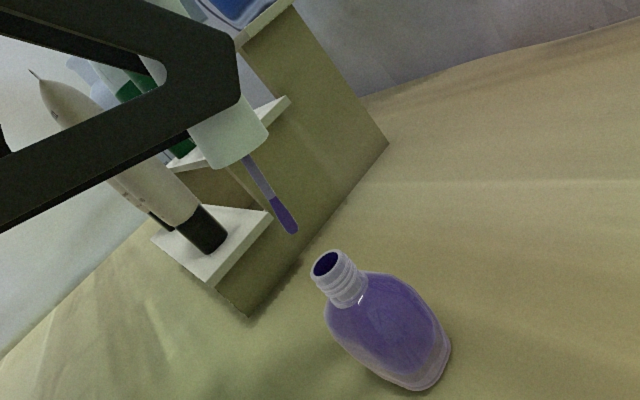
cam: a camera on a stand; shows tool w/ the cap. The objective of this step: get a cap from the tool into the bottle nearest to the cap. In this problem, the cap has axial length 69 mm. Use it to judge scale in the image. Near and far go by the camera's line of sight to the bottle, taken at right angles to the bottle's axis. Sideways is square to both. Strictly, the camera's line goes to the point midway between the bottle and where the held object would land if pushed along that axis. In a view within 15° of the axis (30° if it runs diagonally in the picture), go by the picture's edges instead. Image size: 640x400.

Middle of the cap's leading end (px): (294, 231)
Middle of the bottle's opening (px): (325, 263)
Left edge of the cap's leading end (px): (288, 235)
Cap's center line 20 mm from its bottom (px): (256, 175)
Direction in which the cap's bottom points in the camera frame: [0.48, 0.79, 0.38]
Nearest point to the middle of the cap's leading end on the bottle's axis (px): (296, 233)
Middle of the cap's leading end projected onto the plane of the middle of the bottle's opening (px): (322, 261)
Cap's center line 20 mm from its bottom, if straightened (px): (247, 182)
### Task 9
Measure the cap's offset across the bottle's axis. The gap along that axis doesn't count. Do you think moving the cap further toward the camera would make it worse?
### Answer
No
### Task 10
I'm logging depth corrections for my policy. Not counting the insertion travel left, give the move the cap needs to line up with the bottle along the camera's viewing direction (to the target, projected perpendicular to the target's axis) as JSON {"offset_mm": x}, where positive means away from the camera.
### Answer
{"offset_mm": -1.8}
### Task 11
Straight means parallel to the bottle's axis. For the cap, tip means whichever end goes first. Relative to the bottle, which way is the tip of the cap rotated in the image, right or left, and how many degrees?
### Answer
Left, 8.9 degrees
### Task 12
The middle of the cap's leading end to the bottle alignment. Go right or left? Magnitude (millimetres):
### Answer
0.1 mm right
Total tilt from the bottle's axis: 8.9 degrees
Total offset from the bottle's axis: 1.8 mm
